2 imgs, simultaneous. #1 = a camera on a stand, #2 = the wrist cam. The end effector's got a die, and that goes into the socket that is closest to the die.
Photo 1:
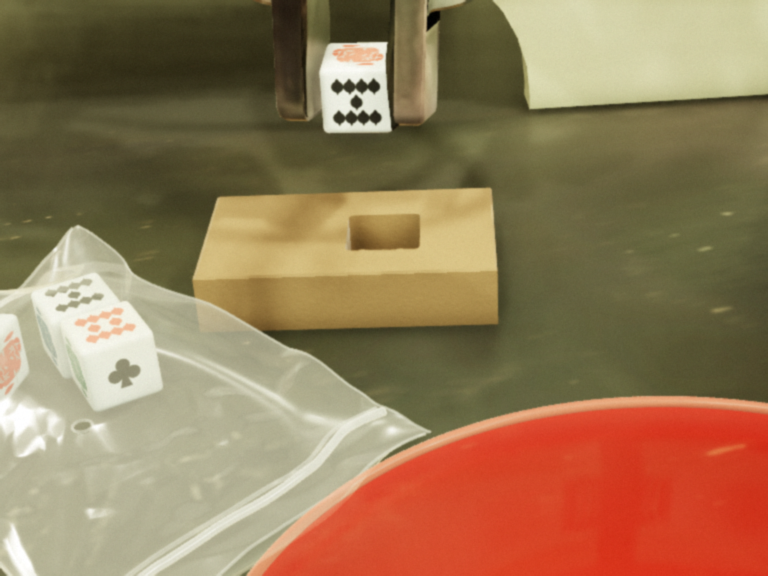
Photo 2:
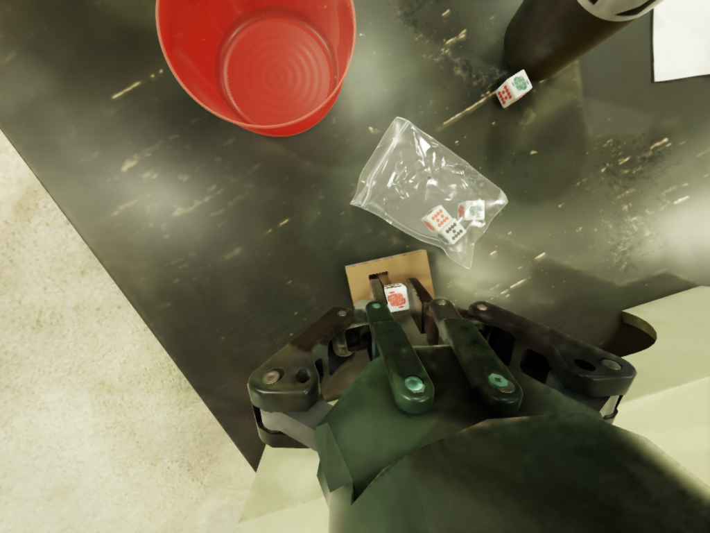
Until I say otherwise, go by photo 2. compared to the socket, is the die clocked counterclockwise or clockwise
clockwise
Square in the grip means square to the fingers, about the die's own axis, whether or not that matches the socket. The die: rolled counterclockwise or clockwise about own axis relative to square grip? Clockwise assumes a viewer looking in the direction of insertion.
counterclockwise
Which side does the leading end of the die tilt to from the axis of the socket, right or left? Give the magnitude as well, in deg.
right, 0.2°
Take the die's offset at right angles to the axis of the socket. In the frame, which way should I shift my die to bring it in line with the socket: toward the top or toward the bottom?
top
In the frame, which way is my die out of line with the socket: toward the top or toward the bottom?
bottom
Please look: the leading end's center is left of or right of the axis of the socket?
right
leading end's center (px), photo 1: (361, 119)
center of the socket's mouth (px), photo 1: (383, 231)
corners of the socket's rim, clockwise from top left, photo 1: (349, 215), (420, 213), (419, 248), (344, 251)
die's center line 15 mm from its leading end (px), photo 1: (357, 58)
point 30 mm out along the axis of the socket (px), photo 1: (376, 114)
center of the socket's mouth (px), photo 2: (380, 283)
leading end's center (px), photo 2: (392, 295)
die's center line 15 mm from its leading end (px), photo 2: (396, 299)
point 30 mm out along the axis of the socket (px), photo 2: (386, 290)
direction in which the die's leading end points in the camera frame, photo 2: [-0.04, -0.08, 1.00]
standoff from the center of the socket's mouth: 26.8 mm
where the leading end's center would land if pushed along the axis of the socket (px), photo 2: (386, 287)
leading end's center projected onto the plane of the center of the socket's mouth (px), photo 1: (368, 222)
